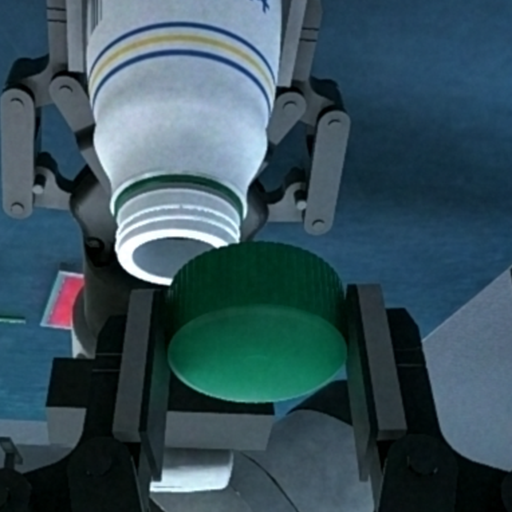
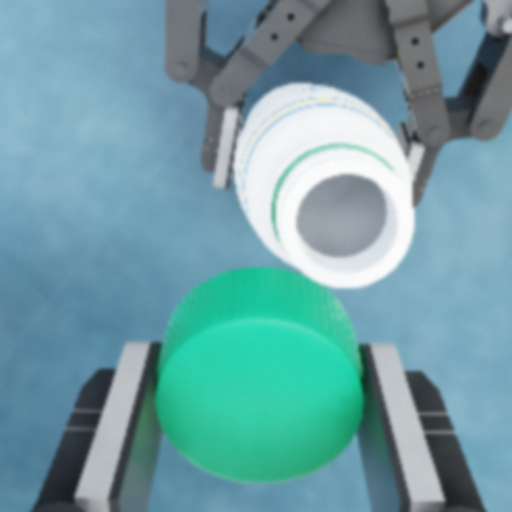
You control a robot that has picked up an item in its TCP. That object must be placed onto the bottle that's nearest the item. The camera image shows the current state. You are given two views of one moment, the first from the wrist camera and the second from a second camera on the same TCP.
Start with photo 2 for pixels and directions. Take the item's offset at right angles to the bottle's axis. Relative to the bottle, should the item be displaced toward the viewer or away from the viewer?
Toward the viewer

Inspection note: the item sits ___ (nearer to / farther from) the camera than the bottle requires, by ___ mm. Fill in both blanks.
Farther from, 16.7 mm

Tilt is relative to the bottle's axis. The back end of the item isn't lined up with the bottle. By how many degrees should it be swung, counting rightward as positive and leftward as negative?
+3°

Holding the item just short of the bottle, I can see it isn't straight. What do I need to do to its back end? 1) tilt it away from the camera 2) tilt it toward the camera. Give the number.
2

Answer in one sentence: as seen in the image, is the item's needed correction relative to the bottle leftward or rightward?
Its needed correction is rightward.

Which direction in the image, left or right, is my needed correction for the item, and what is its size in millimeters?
Right, 26.1 mm
